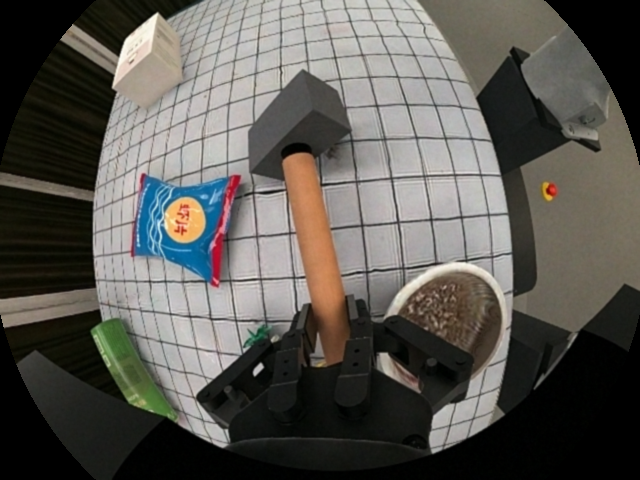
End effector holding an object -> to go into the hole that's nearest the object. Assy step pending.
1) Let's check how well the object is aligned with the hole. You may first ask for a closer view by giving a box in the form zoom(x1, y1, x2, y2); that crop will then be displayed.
zoom(210, 130, 370, 290)
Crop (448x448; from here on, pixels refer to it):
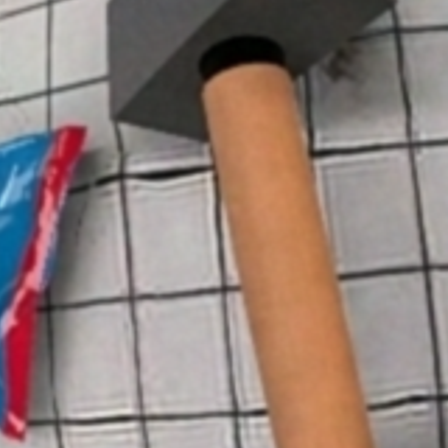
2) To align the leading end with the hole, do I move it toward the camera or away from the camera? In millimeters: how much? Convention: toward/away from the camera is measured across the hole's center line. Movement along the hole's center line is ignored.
away, 2 mm
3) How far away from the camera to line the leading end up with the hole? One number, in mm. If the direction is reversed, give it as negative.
+2
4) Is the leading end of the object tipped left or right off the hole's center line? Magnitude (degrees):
left, 2.4 degrees
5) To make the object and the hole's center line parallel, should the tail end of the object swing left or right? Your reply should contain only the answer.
left
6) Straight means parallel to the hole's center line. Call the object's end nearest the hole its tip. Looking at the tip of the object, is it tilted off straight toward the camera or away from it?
Toward
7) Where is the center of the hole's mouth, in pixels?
[241, 63]
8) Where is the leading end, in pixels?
[245, 84]
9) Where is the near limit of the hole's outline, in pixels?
[237, 35]
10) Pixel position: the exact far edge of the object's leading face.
[248, 102]
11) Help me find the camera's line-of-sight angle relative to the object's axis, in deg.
63.3 degrees
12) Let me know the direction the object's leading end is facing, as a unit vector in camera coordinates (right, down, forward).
[-0.22, -0.97, 0.10]
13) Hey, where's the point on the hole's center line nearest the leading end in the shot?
[246, 88]
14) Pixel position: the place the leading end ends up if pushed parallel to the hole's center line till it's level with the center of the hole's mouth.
[241, 58]
